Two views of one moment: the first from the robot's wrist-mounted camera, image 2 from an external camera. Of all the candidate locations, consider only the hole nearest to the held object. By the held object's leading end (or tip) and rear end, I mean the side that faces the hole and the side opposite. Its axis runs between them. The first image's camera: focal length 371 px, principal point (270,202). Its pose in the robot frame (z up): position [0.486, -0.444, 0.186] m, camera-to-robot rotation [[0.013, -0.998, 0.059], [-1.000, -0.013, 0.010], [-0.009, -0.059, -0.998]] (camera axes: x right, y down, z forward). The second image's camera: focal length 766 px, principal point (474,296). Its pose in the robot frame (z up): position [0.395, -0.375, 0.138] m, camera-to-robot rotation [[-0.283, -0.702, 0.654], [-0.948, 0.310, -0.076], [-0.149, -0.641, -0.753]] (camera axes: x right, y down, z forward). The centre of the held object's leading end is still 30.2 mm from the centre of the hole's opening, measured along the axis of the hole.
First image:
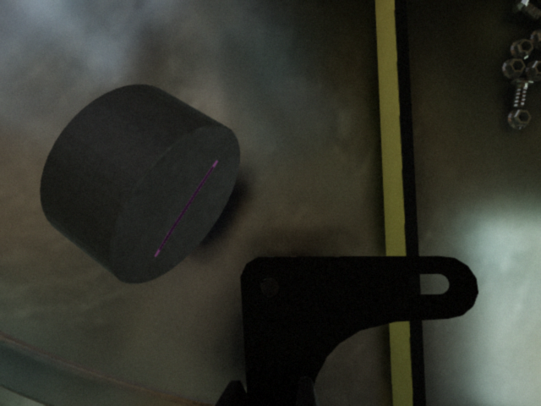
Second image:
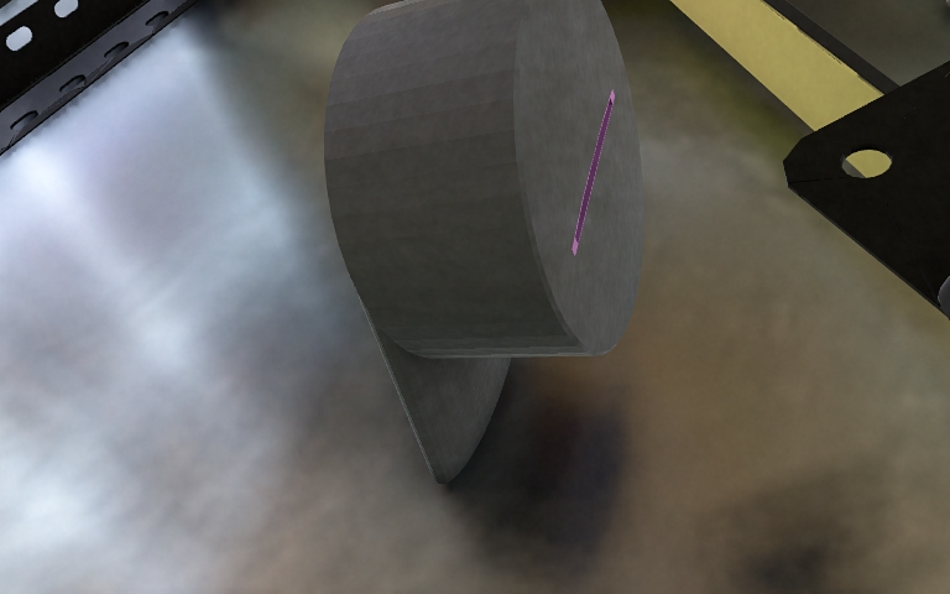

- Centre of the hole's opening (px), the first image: (185,208)
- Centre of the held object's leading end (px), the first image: (246,263)
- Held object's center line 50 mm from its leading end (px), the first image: (358,374)
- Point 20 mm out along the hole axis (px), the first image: (228,237)
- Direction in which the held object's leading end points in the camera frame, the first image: [-0.72, -0.65, 0.25]
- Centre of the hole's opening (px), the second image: (594,163)
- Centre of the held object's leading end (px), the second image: (782,161)
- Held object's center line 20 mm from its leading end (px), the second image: (934,163)
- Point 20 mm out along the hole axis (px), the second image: (714,147)
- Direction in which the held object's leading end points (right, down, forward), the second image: [-0.84, -0.10, 0.53]
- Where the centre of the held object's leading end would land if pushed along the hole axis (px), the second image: (592,184)
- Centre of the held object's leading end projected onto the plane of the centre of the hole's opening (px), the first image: (180,218)
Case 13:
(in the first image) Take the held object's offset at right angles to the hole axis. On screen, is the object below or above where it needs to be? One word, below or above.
below
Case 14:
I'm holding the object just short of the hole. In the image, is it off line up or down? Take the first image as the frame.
down
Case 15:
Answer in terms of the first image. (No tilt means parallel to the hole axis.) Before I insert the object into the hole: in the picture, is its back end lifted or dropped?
Dropped
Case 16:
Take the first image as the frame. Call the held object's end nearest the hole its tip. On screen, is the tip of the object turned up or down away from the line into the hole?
up
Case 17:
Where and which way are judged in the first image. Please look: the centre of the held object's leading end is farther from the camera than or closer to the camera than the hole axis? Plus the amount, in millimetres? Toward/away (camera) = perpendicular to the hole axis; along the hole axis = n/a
Farther, 1.6 mm
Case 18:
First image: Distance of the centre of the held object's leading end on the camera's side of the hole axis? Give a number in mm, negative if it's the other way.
-1.6
